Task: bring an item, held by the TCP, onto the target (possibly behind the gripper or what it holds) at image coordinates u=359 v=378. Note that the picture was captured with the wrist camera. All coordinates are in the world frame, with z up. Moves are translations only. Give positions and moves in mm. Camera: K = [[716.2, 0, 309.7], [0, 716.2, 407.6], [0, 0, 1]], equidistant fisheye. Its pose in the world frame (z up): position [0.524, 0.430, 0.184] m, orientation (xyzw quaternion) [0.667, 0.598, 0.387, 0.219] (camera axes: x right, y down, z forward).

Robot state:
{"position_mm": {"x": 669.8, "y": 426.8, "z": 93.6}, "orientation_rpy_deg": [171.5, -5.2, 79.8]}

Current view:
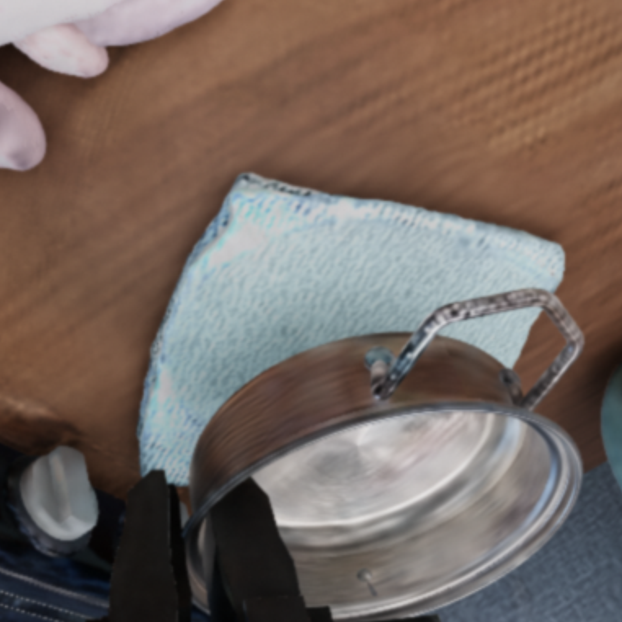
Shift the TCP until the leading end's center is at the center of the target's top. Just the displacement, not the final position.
{"x": 13.8, "y": 11.9, "z": -33.1}
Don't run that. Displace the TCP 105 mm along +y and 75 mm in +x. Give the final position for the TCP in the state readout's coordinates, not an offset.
{"x": 744.8, "y": 531.8, "z": 93.6}
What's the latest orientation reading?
[171.5, -5.2, 79.8]
